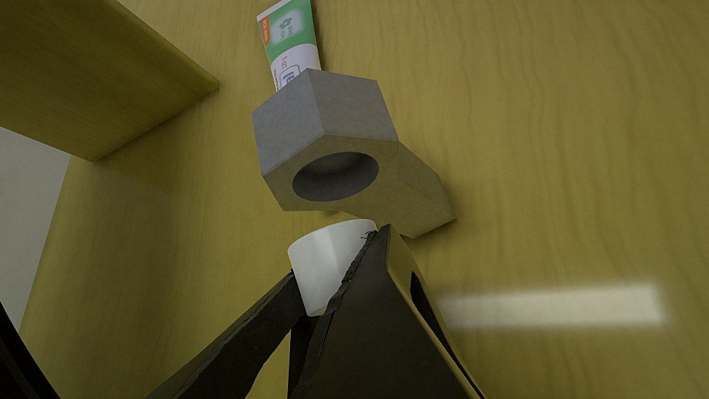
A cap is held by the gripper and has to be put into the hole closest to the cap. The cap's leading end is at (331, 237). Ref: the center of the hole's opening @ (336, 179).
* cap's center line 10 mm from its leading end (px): (342, 271)
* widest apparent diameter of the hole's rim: 89 px
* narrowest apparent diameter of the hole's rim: 46 px
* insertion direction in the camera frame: [-0.24, -0.85, 0.46]
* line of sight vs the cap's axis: 75 degrees
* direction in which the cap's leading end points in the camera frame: [-0.32, -0.89, 0.33]
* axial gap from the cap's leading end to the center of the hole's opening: 0.0183 m
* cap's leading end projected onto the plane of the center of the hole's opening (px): (318, 182)
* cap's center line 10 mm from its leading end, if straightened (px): (339, 271)
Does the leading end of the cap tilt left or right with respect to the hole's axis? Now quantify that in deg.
left, 4 degrees
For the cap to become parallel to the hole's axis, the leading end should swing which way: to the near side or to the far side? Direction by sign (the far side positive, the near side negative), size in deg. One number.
8
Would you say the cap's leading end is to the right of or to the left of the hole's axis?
left
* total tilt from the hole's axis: 9 degrees
